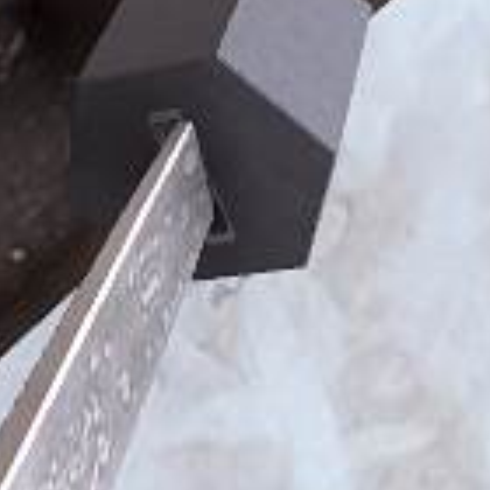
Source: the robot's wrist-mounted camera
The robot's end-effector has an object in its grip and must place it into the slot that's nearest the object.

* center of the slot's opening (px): (192, 178)
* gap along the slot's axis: 5.2 mm
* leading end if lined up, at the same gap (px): (185, 197)
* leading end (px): (195, 169)
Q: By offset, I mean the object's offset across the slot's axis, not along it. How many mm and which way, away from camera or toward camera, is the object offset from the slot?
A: 6.4 mm toward the camera.
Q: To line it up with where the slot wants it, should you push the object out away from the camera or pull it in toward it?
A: Push out
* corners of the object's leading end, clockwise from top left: (174, 121), (192, 121), (214, 216), (197, 215)
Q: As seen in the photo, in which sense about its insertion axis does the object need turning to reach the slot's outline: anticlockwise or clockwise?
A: anticlockwise
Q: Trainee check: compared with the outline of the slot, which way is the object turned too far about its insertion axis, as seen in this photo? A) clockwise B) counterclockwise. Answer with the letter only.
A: A
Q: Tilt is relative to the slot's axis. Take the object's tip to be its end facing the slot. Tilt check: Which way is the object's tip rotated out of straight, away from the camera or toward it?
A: The tip is rotated 4° toward the camera.
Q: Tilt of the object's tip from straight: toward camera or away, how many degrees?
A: Toward, 4°
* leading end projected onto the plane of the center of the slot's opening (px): (202, 151)
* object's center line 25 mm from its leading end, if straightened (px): (156, 271)
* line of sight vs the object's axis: 44°
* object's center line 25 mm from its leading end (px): (146, 276)
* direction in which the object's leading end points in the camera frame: [0.33, -0.56, 0.76]
